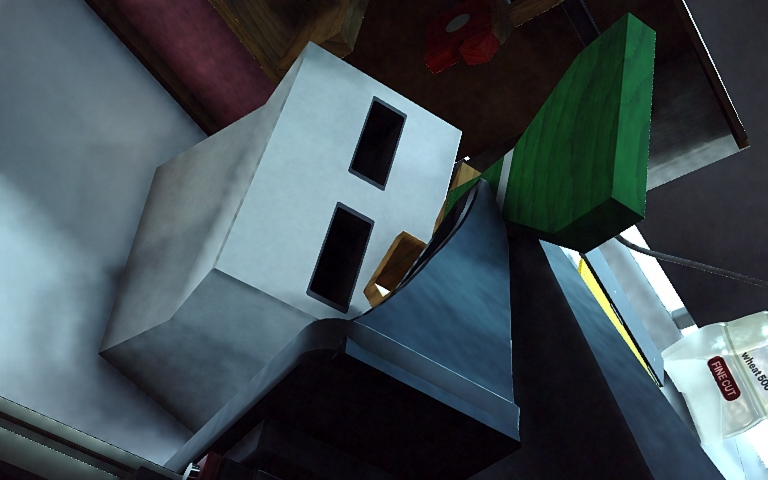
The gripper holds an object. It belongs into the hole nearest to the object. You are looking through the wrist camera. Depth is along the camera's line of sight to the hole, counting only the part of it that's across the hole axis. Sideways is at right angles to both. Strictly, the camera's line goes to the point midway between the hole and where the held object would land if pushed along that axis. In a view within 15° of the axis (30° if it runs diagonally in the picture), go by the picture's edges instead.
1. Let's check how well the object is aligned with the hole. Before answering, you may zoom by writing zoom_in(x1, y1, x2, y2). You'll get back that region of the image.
zoom_in(260, 90, 610, 440)
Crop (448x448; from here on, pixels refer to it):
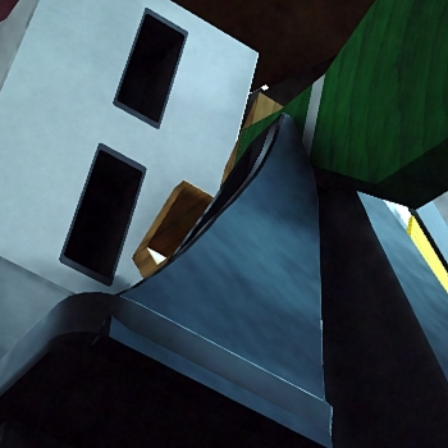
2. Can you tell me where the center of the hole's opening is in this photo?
[104, 212]
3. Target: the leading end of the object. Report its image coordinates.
[147, 266]
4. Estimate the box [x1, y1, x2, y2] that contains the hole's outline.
[63, 148, 143, 279]
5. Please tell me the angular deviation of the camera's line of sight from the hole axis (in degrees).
37
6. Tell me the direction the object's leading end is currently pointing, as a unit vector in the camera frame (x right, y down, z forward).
[-0.51, 0.42, 0.75]
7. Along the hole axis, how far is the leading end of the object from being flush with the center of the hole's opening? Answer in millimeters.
3.0 mm
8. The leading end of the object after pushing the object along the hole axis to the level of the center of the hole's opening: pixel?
[139, 271]
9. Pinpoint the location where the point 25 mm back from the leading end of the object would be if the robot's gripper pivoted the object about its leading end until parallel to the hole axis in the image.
[217, 211]
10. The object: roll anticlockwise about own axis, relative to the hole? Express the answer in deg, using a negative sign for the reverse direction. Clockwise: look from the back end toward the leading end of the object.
0
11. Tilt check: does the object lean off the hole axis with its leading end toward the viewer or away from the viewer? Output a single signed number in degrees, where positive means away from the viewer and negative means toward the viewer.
-1
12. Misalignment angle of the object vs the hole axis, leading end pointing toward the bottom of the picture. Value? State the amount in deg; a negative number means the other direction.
-1
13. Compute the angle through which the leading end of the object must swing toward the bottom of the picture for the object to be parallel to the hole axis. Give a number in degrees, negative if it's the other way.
1
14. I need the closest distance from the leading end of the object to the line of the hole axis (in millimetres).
13.1
